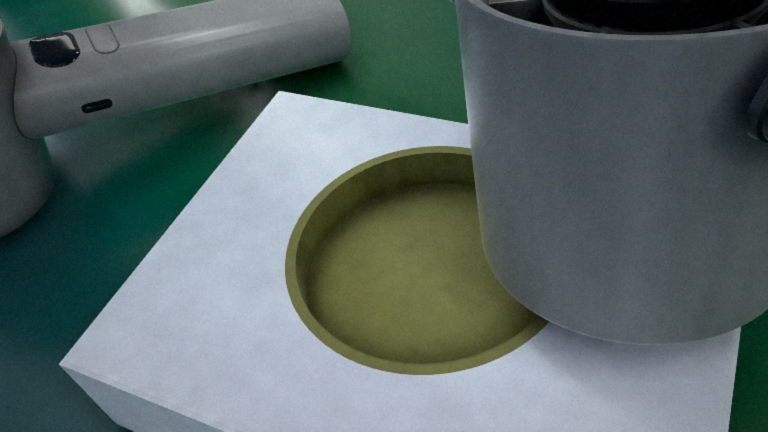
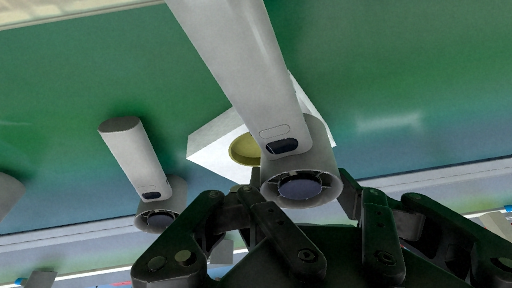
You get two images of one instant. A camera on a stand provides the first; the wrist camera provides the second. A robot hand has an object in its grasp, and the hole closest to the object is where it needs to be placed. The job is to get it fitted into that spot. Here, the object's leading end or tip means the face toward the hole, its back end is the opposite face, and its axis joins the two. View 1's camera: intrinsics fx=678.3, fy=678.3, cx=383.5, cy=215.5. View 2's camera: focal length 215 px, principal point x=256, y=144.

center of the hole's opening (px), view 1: x=426, y=244
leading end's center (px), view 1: x=628, y=233
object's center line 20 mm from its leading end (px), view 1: x=636, y=146
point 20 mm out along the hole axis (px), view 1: x=417, y=178
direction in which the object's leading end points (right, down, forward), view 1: [0.15, 0.77, 0.63]
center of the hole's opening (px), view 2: x=259, y=150
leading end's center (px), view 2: x=293, y=136
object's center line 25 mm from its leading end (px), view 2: x=296, y=159
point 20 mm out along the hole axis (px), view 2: x=262, y=167
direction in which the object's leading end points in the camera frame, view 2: [0.02, -0.76, 0.65]
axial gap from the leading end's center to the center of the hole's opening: 9 mm
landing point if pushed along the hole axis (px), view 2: x=290, y=128
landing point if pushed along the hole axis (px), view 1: x=622, y=262
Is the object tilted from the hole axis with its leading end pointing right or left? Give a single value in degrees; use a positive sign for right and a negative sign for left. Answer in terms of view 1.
2
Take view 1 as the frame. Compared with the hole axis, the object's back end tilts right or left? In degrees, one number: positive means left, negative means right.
2
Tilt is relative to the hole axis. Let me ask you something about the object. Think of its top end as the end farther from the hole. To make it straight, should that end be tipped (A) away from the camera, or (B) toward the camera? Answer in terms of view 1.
B
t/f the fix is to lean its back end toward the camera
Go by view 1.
true
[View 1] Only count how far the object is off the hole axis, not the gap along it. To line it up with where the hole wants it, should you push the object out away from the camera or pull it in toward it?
Push out
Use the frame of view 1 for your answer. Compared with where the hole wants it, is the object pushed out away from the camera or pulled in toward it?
Pulled in
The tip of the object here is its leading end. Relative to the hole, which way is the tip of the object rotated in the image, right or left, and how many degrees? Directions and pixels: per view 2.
Right, 7 degrees
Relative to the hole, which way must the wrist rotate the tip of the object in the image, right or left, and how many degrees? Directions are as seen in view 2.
Left, 7 degrees
